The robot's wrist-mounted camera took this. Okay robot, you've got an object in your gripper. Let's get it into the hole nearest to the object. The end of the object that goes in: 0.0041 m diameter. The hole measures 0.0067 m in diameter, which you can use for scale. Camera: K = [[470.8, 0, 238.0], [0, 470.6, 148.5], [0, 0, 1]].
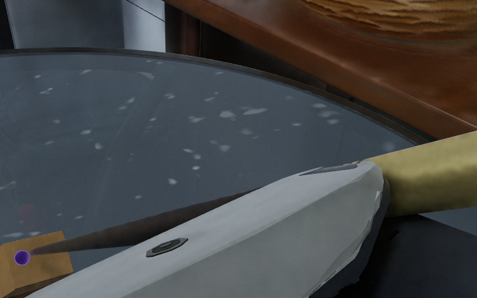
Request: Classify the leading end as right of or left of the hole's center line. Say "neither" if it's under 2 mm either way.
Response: right
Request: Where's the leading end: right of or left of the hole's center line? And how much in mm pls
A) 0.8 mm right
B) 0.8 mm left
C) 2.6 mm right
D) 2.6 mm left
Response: C
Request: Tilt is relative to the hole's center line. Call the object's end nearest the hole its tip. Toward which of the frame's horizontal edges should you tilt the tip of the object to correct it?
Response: Toward the bottom edge
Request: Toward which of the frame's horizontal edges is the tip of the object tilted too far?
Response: Toward the top edge
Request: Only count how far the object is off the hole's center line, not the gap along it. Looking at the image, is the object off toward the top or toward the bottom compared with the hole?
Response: It's off toward the top of the image.
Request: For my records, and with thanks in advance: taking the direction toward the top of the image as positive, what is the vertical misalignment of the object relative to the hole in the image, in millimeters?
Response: +1.6 mm
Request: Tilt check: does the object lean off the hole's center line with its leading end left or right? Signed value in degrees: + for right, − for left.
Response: +2
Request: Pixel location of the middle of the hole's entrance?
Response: [22, 257]
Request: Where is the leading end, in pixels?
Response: [33, 252]
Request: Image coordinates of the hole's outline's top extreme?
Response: [23, 251]
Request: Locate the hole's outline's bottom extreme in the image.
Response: [20, 264]
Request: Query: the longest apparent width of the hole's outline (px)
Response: 14 px
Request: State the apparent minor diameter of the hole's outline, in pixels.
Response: 13 px
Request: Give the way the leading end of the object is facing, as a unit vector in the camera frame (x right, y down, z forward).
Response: [-0.59, 0.22, 0.78]
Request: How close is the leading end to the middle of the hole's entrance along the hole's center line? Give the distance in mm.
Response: 7.0 mm
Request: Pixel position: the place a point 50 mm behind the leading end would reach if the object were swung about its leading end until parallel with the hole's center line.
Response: [73, 221]
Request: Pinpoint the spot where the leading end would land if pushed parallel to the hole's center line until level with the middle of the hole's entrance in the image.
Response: [28, 255]
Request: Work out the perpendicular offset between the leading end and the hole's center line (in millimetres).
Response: 3.1 mm
